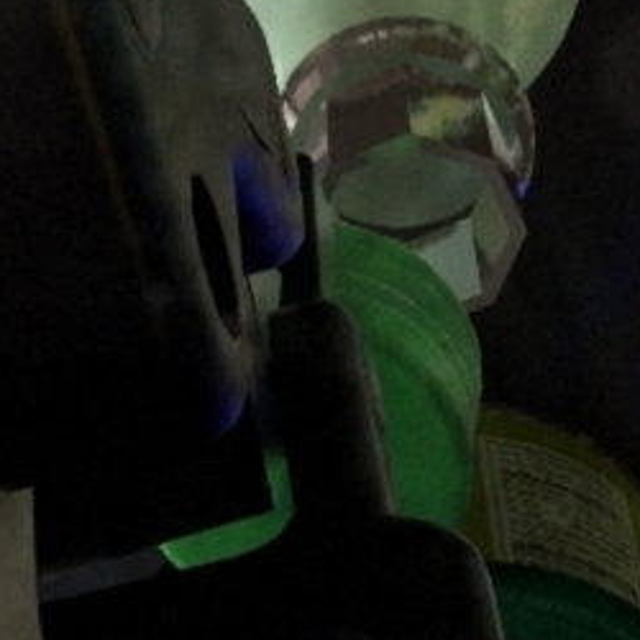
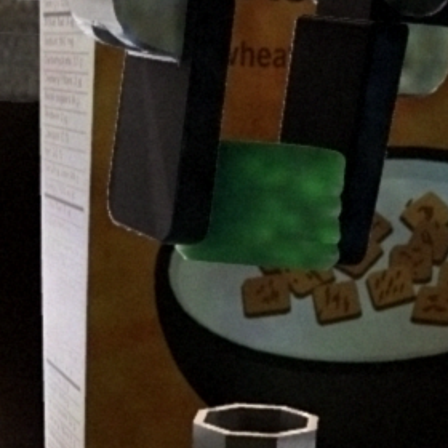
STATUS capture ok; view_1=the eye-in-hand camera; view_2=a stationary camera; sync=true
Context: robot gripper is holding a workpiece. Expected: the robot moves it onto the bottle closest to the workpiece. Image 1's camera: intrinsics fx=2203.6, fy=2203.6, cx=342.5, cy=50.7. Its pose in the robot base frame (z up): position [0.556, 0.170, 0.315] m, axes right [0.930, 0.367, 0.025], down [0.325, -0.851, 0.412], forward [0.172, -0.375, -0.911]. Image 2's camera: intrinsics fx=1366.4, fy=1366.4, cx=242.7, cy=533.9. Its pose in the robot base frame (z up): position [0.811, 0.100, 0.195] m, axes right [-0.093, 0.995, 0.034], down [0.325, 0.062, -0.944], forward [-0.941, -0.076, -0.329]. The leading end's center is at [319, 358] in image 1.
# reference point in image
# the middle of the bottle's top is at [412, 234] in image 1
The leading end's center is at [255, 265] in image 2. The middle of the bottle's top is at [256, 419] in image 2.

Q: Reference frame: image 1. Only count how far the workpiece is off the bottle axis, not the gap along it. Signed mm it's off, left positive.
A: 8.6 mm
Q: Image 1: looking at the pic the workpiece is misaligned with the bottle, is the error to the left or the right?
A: to the left
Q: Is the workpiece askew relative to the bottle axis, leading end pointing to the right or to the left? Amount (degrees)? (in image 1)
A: Right, 6°
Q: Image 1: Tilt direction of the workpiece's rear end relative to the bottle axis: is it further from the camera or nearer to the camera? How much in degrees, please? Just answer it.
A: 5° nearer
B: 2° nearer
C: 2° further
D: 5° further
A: A
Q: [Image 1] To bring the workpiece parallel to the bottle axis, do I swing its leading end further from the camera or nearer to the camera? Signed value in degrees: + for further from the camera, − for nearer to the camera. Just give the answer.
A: -5
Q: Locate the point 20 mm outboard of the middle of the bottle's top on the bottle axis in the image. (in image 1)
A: [425, 354]
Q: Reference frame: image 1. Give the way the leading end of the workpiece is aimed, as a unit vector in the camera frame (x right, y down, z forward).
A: [0.08, -0.34, 0.94]
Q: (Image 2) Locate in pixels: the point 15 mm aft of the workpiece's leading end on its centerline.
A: [263, 167]
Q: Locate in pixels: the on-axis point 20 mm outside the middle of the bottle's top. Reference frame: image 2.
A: [261, 293]
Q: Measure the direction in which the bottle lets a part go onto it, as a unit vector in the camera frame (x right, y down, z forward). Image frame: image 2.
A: [-0.03, 0.94, 0.33]
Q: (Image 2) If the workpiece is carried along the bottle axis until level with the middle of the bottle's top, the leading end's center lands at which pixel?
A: [250, 406]
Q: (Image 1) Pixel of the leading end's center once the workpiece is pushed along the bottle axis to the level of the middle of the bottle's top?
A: [315, 220]
